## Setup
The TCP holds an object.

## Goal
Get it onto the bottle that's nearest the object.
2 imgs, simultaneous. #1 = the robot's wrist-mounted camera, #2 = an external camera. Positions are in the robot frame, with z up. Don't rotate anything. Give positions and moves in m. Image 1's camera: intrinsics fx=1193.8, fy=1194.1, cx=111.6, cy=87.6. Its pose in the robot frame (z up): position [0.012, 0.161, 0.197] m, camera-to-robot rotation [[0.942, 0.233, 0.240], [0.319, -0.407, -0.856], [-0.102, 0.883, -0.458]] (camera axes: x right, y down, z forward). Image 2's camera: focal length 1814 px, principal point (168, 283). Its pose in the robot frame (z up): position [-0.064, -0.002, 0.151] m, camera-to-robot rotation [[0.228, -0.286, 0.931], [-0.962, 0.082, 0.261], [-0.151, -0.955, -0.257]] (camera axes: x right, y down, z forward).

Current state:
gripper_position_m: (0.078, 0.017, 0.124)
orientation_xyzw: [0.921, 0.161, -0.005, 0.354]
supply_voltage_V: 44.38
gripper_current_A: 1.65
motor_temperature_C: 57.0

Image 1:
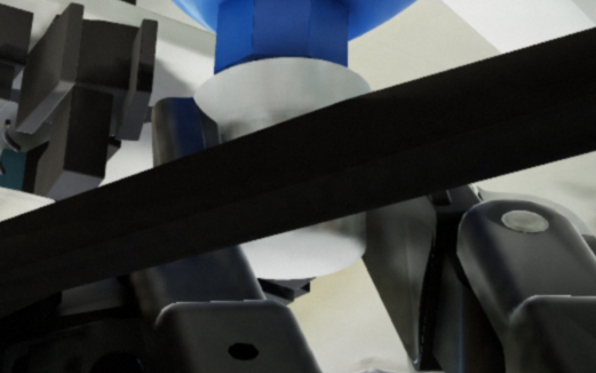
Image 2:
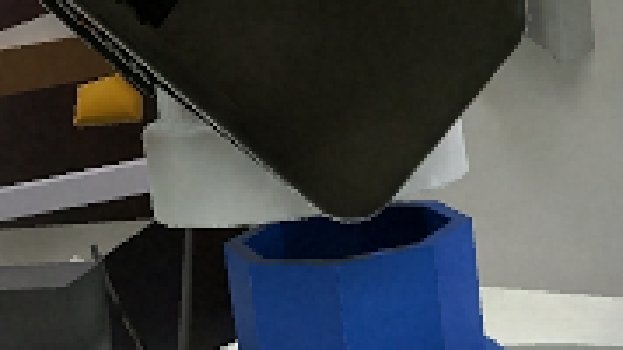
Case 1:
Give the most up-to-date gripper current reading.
1.65 A
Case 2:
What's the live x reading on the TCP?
0.078
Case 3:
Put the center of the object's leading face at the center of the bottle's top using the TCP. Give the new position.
(0.079, 0.015, 0.121)
